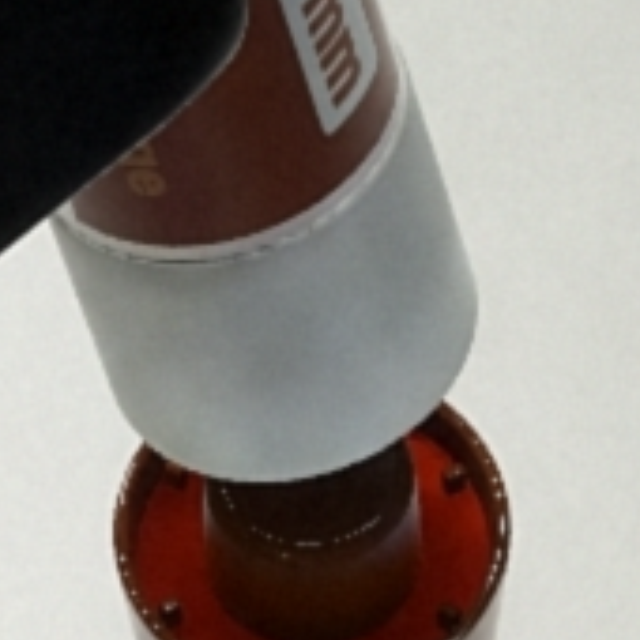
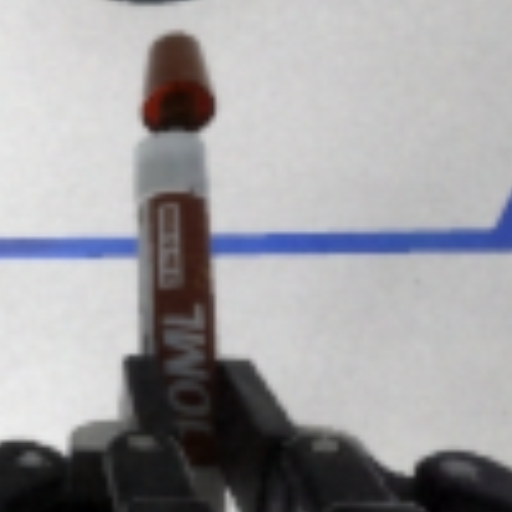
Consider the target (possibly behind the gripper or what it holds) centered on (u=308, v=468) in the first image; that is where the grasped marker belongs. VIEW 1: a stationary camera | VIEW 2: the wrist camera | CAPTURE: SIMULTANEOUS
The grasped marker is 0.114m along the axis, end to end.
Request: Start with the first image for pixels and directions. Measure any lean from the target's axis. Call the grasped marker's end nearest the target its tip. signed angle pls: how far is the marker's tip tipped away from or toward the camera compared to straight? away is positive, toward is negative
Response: -9°

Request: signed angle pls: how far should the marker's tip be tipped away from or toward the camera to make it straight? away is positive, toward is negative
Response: +9°

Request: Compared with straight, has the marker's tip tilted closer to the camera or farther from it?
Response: Closer to the camera.

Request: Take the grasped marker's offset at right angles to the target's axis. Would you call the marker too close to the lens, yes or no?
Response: No

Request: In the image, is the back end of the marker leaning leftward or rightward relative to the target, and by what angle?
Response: Leftward, 11°
